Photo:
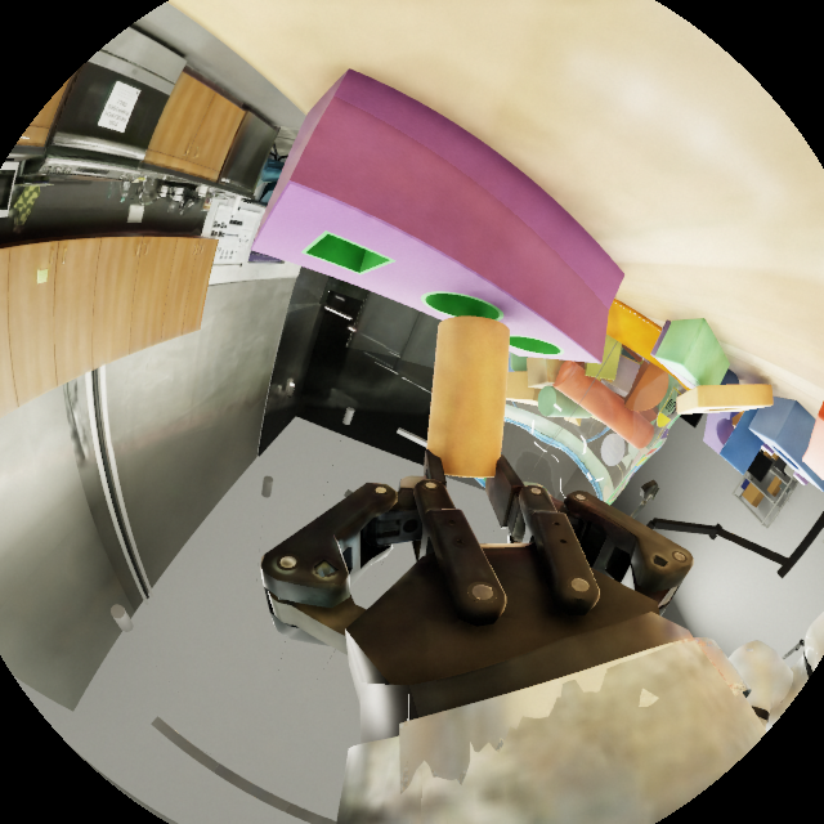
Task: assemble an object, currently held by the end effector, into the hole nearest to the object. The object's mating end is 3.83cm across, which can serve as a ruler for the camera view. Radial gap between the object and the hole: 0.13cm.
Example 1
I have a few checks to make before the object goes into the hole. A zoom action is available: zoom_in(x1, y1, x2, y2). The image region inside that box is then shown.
zoom_in(340, 210, 660, 530)
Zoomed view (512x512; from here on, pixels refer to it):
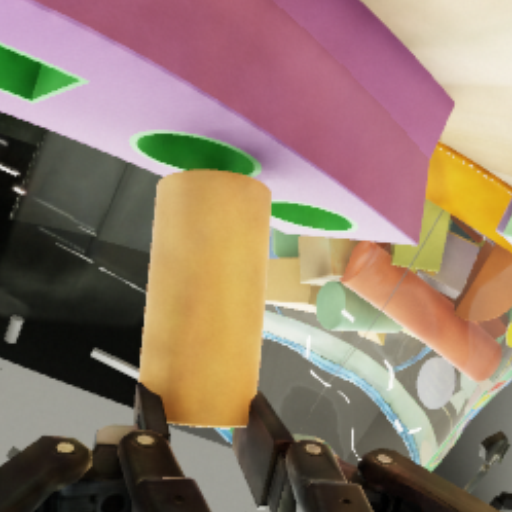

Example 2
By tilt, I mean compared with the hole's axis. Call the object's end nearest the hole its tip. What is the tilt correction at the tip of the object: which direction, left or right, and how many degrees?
Right, 8°

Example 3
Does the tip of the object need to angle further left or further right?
Further right

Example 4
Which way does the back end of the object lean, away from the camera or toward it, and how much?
Toward the camera, 4 degrees.

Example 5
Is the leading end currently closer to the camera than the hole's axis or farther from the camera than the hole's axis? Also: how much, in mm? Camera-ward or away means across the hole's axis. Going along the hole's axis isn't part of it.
Unclear from this view: probably between 9.0 mm closer and 2.0 mm farther. I'd look again from closer, or from another side.
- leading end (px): [214, 187]
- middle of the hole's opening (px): [195, 156]
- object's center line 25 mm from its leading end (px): [209, 261]
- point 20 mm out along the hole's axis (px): [183, 212]
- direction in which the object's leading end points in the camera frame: [0.09, -1.00, 0.03]
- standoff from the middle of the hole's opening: 9.8 mm
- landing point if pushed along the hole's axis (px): [220, 160]
